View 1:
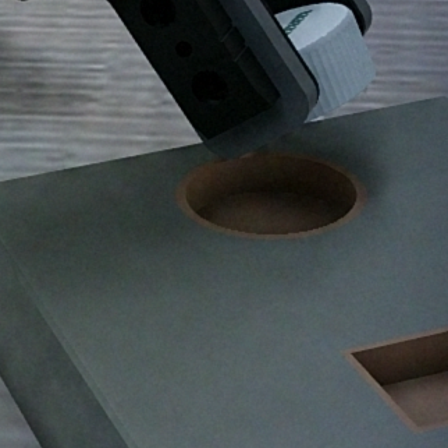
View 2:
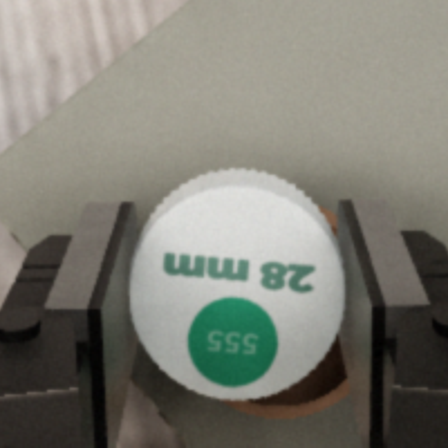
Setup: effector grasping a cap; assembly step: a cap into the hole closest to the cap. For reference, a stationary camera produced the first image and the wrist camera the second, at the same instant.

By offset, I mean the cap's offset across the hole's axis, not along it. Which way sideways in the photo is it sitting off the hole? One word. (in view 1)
right

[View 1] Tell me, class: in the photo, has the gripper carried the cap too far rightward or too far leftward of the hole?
It has carried it too far rightward.

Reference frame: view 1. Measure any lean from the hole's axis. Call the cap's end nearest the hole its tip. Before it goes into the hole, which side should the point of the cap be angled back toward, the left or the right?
It should be angled back toward the left.

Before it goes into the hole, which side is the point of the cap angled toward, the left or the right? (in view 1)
It's angled toward the right.

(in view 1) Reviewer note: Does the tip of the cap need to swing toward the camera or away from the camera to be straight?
The tip needs to swing 6.7° away from the camera.

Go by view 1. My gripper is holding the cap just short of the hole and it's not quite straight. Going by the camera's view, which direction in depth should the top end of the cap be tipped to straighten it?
Toward the camera

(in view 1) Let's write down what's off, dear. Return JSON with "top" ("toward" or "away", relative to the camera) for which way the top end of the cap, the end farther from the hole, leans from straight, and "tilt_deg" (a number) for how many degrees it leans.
{"top": "away", "tilt_deg": 6.7}

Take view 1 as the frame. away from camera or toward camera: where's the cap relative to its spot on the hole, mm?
away from camera, 6 mm
